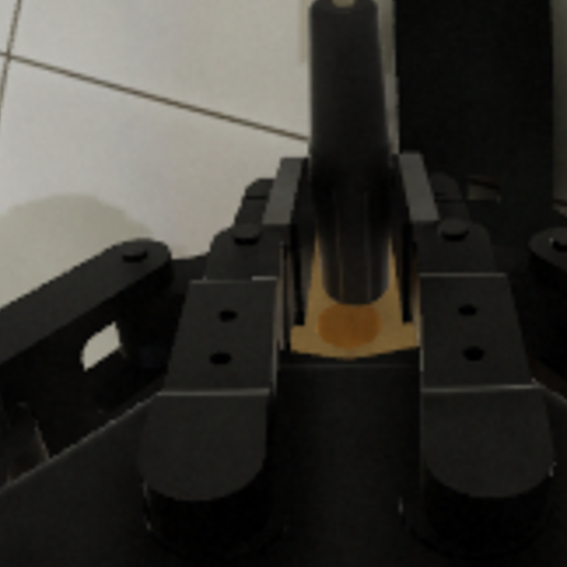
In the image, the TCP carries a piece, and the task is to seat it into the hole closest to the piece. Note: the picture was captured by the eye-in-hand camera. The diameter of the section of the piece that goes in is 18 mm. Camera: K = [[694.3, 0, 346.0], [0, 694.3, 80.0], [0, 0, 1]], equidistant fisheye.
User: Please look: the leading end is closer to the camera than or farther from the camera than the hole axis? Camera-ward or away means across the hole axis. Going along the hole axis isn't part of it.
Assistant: closer
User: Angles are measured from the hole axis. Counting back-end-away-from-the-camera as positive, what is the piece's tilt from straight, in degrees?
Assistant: -7.6 degrees
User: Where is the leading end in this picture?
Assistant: (356, 286)
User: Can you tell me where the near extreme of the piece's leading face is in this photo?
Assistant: (357, 310)
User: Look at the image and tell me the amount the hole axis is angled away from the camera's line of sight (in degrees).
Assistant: 43.9°
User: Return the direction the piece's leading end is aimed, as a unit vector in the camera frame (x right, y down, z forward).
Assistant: [0.04, 0.83, 0.55]
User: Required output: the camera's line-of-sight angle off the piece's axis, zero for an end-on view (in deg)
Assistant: 39.4°
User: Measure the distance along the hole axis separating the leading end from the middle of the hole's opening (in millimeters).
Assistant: 20.9 mm
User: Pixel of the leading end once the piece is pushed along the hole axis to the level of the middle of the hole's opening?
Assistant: (358, 339)
